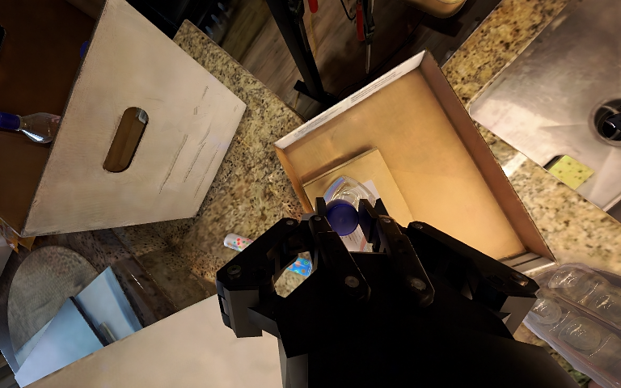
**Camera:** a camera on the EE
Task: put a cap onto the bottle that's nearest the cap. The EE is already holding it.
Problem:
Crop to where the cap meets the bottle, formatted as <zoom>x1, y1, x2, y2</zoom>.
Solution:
<zoom>290, 170, 390, 270</zoom>
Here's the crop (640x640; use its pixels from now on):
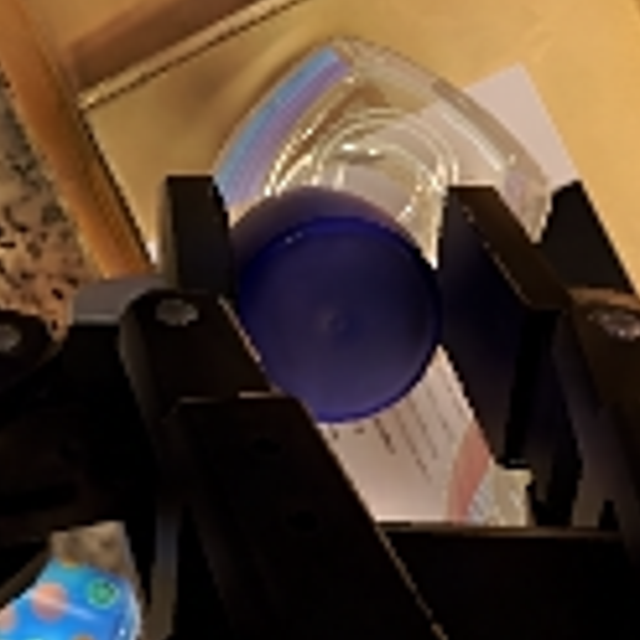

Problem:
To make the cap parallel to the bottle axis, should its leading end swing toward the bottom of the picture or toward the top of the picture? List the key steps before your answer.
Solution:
Leading end at [310, 281]
20 mm back along its center line: [335, 320]
If it were straight, that would be at [298, 300]
The difference has a component of 20.0 px toward the bottom of the picture
At about 7.42 px/mm, that's 20.0 / 7.42 = 2.7 mm
Its tail end leans asin(2.7 / 20) = 8° that way, so its leading end points toward the top of the picture
Final answer: down

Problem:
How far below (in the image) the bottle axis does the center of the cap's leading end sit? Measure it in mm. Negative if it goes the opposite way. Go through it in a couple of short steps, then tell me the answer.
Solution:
Leading end at [310, 281], bottle at [351, 235]
Gap along the axis ≈ 19.5 mm
Pushed straight on, it lands at [320, 267]
Its miss has a component of 32.0 px toward the bottom of the picture
Scale that way ≈ 6.02 px/mm
Offset = 32.0 / 6.02 = 5.3 mm
Final answer: 5.3

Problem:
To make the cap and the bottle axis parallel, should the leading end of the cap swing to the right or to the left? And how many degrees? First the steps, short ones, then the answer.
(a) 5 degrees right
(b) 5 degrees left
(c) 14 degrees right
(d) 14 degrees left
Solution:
Leading end at [310, 281]
20 mm back along its center line: [335, 320]
If it were straight, that would be at [298, 300]
The difference has a component of 36.8 px to the right
At about 7.58 px/mm, that's 36.8 / 7.58 = 4.9 mm
Its tail end leans asin(4.9 / 20) = 14° that way, so its leading end points to the left
Final answer: c
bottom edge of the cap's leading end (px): [308, 377]
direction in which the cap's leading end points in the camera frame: [-0.02, -0.16, 0.99]
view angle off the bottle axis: 6 degrees
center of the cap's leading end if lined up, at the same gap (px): [345, 247]
